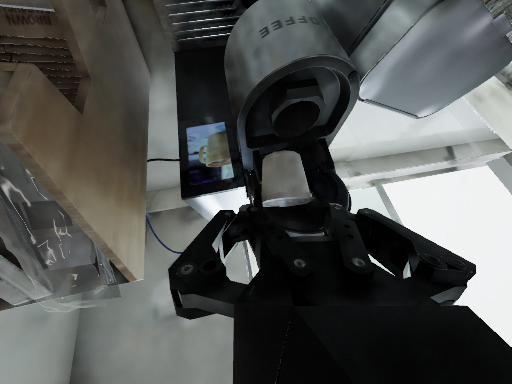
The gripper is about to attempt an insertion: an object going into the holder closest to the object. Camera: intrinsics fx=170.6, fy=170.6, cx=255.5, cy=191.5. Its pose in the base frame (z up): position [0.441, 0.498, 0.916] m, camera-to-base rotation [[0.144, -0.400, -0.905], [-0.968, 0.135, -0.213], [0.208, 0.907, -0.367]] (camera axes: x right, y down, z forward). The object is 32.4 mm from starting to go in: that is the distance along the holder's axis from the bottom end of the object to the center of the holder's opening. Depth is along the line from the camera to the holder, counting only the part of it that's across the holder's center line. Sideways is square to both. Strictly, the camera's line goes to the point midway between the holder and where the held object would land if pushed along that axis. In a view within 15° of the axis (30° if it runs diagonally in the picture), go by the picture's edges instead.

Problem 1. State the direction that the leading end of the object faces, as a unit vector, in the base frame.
[0.17, -0.12, -0.98]
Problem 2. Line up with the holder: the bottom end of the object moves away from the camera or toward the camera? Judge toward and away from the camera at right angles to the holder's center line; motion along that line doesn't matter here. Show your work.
Leading end at [281, 158], holder at [296, 120]
Gap along the axis ≈ 32.4 mm
Pushed straight in, it lands at [273, 133]
Its miss has a component of 2.5 px away from the camera
Scale that way ≈ 0.64 px/mm
Offset = 2.5 / 0.64 = 3.9 mm
So: toward
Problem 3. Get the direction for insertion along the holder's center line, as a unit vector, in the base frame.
[0.00, 0.00, -1.00]
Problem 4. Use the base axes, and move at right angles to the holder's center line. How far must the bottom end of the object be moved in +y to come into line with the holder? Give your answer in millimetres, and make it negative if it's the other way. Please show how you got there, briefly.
Move right ≈ 25.7 mm, along [0.51, -0.86, 0.00]
Move away from the camera ≈ -3.9 mm, along [-0.86, -0.51, 0.00]
y: 25.7 × -0.86 + -3.9 × -0.51 = -20.1 mm
So: -20.1
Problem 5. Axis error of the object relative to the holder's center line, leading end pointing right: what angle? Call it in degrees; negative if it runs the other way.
11
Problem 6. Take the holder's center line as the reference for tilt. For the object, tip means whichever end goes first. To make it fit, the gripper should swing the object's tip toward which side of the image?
Left
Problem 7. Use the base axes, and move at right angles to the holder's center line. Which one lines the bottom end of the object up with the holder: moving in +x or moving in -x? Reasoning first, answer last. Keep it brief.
Move right ≈ 25.7 mm, along [0.51, -0.86, 0.00]
Move away from the camera ≈ -3.9 mm, along [-0.86, -0.51, 0.00]
x: 25.7 × 0.51 + -3.9 × -0.86 = 16.5 mm
So: +x
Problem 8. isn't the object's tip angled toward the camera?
yes
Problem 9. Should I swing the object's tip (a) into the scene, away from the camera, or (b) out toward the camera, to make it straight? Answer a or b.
a
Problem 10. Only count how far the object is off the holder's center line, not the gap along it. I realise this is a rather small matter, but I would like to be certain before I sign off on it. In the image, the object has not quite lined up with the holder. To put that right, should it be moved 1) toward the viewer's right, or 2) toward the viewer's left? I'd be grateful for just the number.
1
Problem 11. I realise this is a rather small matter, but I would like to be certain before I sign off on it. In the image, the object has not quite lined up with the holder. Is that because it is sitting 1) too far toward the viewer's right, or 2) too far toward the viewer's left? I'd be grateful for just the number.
2
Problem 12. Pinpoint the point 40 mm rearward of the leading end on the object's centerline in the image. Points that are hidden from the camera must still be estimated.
[285, 198]
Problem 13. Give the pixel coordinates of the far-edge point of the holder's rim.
[299, 133]
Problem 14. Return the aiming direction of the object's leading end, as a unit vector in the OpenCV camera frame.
[-0.07, -0.97, 0.23]
